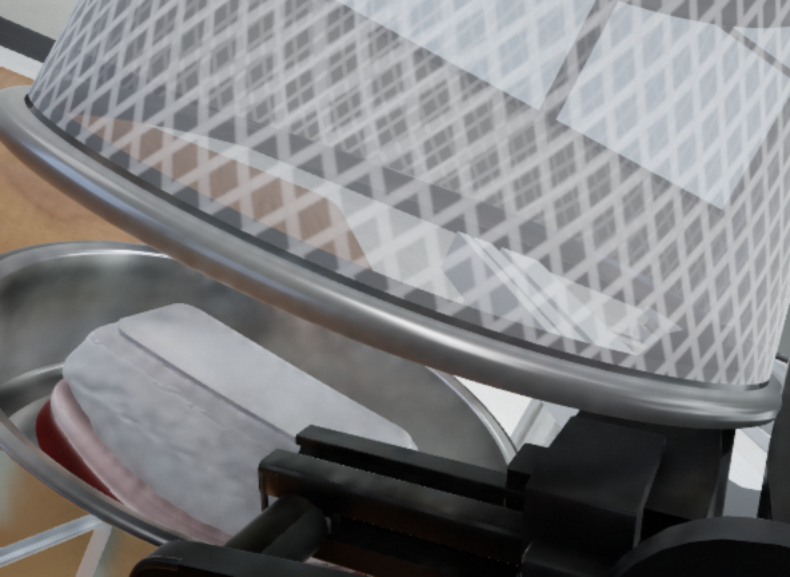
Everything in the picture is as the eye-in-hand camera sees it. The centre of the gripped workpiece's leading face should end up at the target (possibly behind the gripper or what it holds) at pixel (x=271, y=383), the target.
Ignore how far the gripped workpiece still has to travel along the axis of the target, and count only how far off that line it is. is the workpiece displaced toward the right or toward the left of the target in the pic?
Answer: toward the right

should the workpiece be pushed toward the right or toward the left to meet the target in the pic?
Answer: toward the left

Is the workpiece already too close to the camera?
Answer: Yes

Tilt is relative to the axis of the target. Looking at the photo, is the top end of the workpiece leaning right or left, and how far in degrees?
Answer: Left, 6°

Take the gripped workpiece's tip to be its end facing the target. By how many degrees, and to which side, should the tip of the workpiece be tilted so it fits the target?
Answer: 6° to the left

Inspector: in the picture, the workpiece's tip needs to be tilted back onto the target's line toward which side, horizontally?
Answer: Left

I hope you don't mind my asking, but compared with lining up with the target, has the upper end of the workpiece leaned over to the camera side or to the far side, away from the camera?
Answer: Far side

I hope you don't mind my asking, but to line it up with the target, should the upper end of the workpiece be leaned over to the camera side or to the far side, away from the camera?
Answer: Camera side
